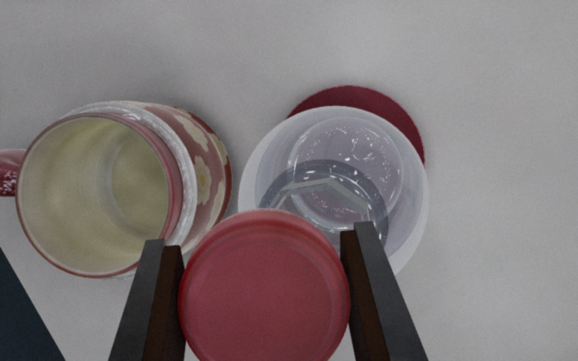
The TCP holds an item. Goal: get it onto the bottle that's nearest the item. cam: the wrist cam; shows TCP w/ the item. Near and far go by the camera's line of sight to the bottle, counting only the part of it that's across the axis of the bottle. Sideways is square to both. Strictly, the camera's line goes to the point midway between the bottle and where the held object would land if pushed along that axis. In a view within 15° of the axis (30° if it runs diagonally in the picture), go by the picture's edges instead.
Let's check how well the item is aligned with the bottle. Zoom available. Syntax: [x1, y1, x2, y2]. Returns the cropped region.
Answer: [140, 11, 490, 361]
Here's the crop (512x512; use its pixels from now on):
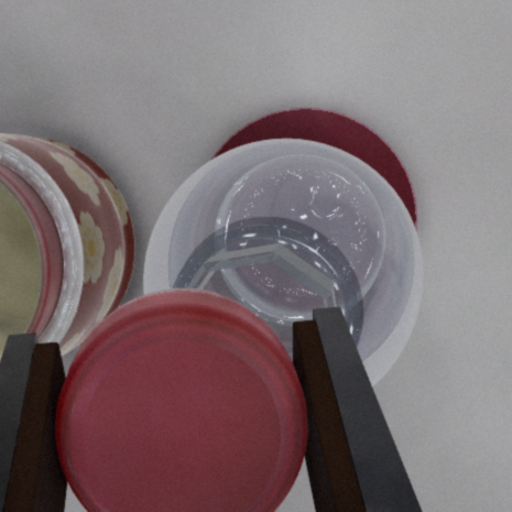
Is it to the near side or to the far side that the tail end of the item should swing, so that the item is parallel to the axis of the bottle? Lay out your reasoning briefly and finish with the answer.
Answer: Leading end at [182, 397]
10 mm back along its center line: [182, 418]
If it were straight, that would be at [169, 418]
The difference has a component of 6.4 px to the near side
At about 7.34 px/mm, that's 6.4 / 7.34 = 0.9 mm
Its tail end leans asin(0.9 / 10) = 5° that way, so its leading end points to the far side
Answer: far side
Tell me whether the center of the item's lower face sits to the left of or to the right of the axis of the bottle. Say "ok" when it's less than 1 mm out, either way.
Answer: left
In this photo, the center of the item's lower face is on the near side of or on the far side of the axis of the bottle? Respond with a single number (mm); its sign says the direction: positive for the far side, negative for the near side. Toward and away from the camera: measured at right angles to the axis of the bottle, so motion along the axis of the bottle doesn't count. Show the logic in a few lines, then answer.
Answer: Leading end at [182, 397], bottle at [253, 341]
Gap along the axis ≈ 6.1 mm
Pushed straight on, it lands at [189, 387]
Its miss has a component of 71.7 px to the far side
Scale that way ≈ 6.54 px/mm
Offset = 71.7 / 6.54 = 11.0 mm
Answer: 11.0
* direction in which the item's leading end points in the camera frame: [-0.04, -0.09, 1.00]
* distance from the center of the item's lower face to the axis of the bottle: 11.9 mm
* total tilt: 10°
